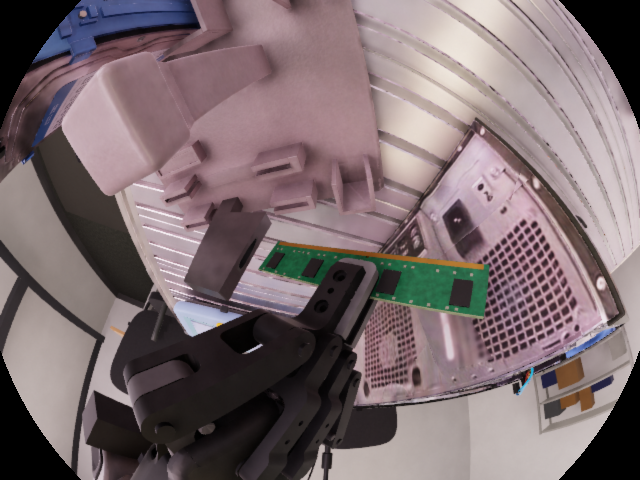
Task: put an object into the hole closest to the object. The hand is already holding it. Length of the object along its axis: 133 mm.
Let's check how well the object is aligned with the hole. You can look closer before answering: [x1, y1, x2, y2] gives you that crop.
[190, 180, 370, 360]
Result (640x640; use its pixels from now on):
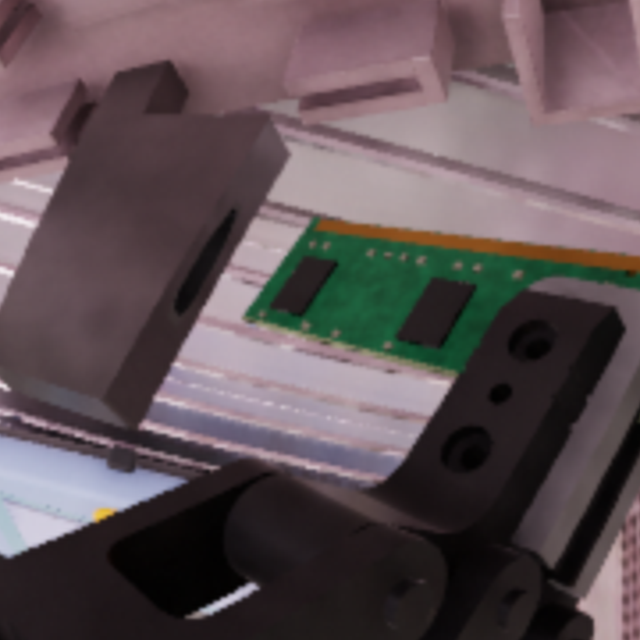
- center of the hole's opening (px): (206, 260)
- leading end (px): (280, 268)
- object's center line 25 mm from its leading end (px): (370, 285)
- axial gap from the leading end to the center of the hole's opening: 20.9 mm
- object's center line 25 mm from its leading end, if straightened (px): (392, 282)
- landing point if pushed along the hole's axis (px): (200, 258)
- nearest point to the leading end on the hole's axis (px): (286, 270)
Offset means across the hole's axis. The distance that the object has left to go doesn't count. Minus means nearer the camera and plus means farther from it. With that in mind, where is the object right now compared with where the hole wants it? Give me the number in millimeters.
-2.2 mm
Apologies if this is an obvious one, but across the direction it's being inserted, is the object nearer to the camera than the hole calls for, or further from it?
nearer
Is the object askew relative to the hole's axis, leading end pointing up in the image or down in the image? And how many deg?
up, 3°
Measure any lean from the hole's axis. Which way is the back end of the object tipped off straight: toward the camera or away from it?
The back end is tipped toward the camera.
